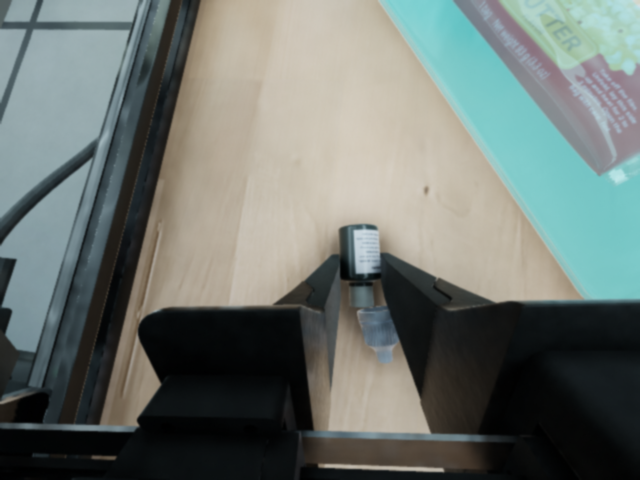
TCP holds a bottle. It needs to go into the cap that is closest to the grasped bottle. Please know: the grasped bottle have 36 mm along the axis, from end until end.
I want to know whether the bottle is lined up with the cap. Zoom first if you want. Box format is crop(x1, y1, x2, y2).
crop(310, 210, 420, 320)
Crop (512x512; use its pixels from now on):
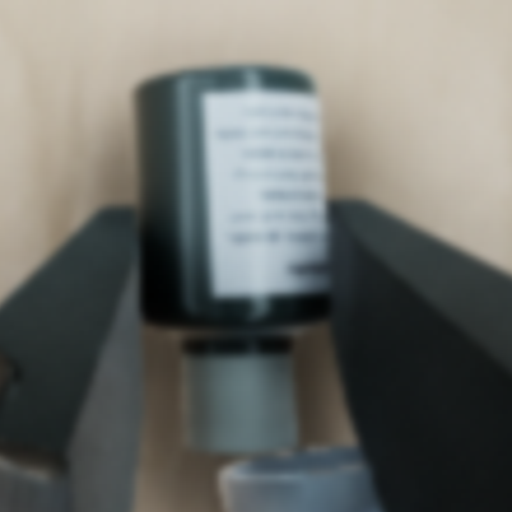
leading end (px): (241, 444)
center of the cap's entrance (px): (308, 461)
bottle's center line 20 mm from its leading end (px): (230, 238)
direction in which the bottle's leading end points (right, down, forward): [0.03, 0.99, -0.13]
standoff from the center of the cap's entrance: 2.1 mm
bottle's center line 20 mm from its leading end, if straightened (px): (206, 241)
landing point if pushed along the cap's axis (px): (244, 466)
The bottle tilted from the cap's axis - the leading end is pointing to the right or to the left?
left
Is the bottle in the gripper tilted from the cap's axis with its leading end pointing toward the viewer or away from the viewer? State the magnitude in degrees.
away, 1.9°
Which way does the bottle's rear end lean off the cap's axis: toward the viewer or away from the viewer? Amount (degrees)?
toward, 1.9°
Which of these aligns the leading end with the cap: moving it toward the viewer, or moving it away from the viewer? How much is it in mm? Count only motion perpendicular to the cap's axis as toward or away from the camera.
Hard to tell from this view: probably between 6.0 mm toward and 7.0 mm away. I'd look again from closer, or from another side.
